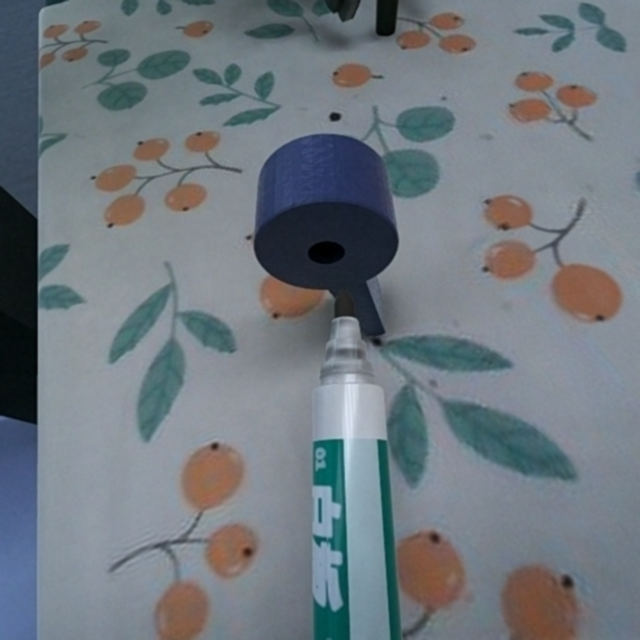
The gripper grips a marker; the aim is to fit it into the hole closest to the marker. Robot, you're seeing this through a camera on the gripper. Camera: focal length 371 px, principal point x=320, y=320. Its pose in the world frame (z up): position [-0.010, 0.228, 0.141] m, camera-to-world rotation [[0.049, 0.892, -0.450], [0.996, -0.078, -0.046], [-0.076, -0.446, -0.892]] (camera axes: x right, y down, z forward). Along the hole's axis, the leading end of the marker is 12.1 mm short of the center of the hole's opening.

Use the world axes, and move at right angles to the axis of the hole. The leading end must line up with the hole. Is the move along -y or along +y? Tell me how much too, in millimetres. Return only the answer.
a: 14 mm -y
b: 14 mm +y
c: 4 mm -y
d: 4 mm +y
c
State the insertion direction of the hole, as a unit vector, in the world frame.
[-1.00, 0.02, 0.00]
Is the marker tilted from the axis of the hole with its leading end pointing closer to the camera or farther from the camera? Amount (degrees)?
4 degrees closer
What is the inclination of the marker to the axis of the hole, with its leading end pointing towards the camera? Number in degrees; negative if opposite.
4
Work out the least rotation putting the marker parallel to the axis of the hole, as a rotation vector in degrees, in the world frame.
[0, -4, 1]
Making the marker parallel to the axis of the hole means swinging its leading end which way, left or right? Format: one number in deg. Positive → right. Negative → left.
-1
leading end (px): x=343, y=290
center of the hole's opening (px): x=326, y=253
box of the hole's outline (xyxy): [307, 241, 344, 264]
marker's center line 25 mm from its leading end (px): x=347, y=387
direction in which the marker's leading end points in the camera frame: [-0.01, -0.92, 0.39]
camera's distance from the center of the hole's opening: 10.2 cm
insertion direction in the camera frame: [-0.03, -0.89, 0.45]
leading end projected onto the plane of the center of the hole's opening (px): x=341, y=252
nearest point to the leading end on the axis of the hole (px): x=327, y=291
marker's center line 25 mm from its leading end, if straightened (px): x=349, y=385
